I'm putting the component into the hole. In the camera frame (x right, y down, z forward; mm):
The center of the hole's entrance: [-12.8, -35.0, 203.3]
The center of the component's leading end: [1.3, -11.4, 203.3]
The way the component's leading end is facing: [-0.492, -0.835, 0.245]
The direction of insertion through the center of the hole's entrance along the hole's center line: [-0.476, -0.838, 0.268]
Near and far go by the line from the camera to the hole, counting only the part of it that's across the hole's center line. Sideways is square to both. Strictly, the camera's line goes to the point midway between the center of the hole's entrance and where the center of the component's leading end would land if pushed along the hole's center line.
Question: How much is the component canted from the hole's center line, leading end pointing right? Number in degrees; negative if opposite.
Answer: -1
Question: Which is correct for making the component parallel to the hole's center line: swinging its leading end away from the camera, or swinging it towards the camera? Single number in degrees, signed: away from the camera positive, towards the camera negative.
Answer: 1
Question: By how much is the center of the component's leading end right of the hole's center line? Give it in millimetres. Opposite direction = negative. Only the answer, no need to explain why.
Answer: 0
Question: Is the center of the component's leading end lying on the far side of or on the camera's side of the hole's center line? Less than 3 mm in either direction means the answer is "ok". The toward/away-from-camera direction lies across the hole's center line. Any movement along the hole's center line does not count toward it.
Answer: Far side
